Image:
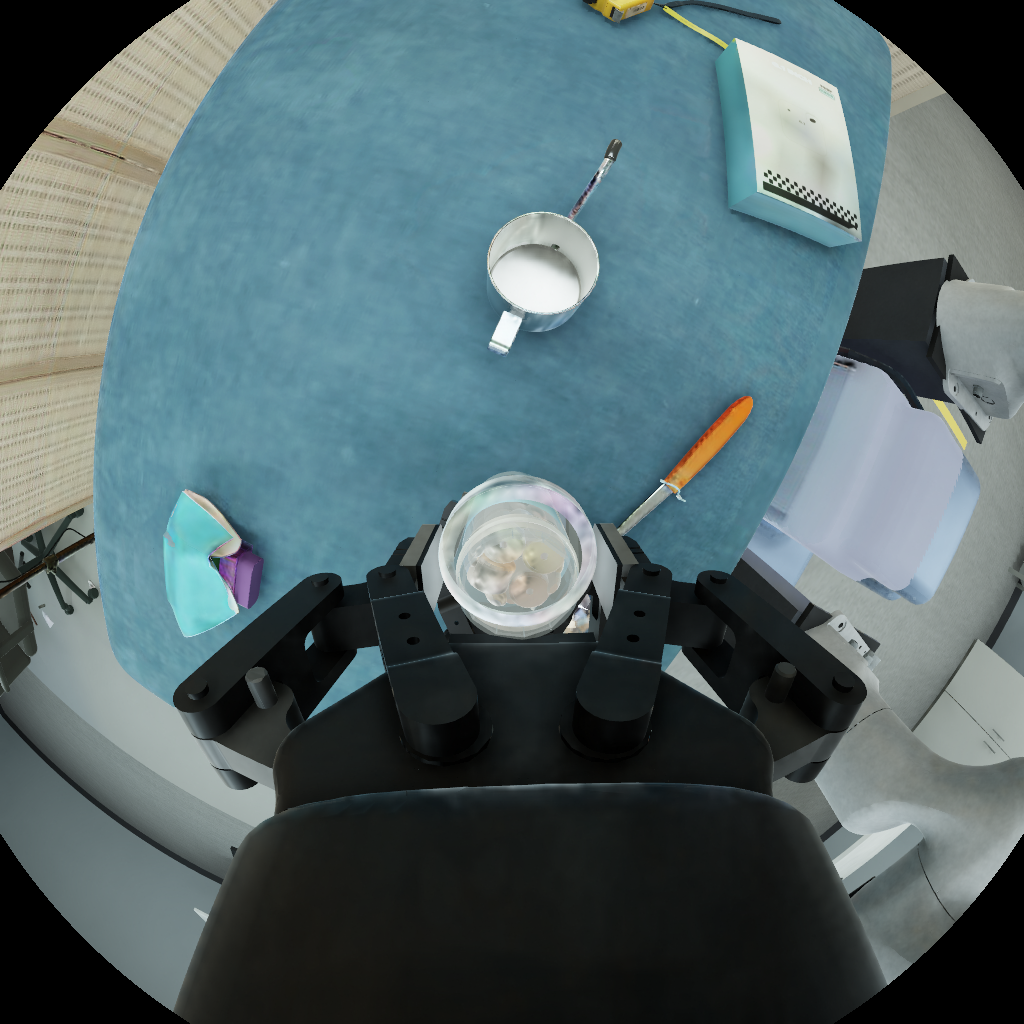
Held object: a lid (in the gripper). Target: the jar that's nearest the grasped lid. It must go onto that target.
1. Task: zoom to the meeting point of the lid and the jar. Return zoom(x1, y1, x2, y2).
zoom(350, 350, 750, 750)
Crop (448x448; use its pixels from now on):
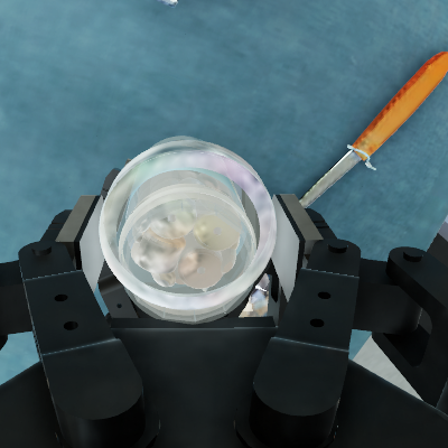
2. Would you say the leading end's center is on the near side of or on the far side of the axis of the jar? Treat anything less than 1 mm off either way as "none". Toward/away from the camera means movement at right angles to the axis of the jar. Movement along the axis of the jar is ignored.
Near side
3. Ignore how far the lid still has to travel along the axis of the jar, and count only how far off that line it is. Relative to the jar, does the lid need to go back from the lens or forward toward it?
Back from the lens, 24 mm.
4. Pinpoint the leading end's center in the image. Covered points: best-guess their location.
[187, 222]
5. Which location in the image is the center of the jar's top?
[191, 269]
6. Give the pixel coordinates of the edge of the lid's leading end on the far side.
[193, 293]
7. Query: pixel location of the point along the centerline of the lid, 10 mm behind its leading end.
[188, 235]
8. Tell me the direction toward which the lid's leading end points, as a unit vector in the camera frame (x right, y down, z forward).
[-0.01, -0.32, 0.95]
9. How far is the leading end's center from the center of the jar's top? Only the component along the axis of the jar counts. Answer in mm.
12 mm
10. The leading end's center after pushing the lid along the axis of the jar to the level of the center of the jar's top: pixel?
[186, 209]
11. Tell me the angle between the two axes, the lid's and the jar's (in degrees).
0°
